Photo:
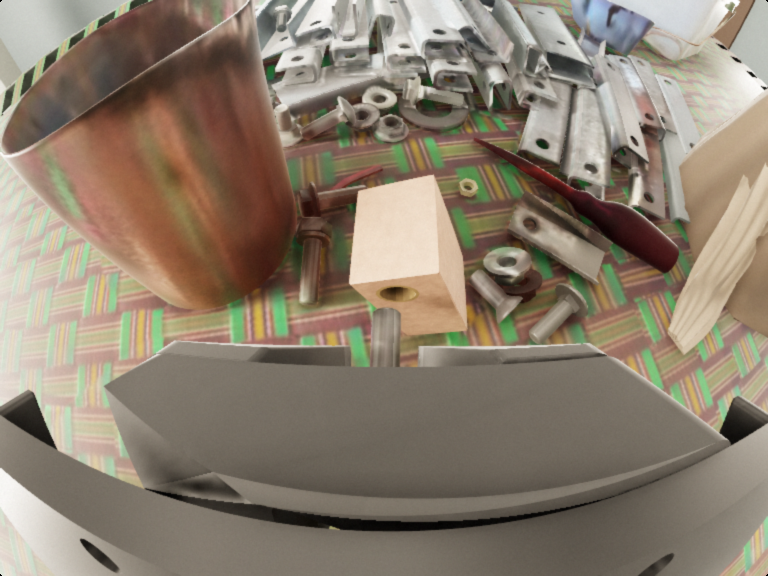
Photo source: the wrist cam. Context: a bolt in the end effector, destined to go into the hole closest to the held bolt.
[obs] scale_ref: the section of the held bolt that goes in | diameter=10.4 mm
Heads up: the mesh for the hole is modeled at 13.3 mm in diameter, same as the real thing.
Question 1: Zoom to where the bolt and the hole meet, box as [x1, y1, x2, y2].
[320, 250, 470, 400]
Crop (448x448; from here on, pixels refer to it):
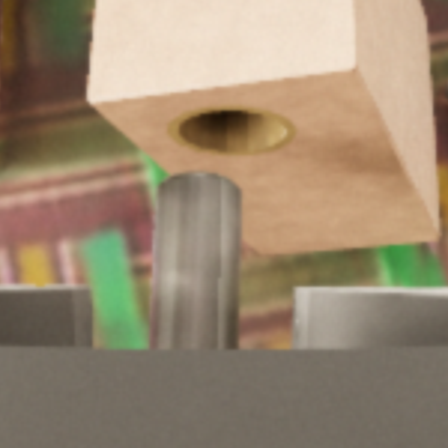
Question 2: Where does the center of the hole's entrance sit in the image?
(231,132)
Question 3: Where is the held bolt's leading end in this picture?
(199,181)
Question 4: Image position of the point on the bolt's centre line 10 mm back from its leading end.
(196,263)
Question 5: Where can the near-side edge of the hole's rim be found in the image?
(233,110)
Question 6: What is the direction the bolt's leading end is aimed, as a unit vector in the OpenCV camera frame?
[0.03, -0.93, 0.37]
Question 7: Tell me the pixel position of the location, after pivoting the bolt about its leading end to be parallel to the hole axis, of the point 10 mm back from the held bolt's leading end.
(196,262)
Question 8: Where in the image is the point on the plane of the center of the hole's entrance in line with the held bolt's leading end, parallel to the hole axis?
(201,130)
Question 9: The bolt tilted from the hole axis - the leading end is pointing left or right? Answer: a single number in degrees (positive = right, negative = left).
0
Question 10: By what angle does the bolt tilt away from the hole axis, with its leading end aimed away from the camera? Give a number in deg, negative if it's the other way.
-2
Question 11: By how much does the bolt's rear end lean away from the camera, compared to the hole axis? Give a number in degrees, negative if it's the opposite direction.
2
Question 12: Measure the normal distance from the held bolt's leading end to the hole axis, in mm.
4
